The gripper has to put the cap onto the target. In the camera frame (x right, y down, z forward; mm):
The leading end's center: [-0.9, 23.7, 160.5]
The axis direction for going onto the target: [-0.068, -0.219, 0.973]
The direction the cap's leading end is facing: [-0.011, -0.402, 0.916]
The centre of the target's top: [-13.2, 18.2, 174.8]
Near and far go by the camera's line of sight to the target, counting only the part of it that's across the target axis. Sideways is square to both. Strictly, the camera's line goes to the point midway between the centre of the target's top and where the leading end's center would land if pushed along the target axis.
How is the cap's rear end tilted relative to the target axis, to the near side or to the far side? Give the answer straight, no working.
far side
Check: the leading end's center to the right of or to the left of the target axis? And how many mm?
11.1 mm right
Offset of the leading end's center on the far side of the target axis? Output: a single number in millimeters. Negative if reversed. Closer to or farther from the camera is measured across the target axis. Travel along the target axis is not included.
3.0
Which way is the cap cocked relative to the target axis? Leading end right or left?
right
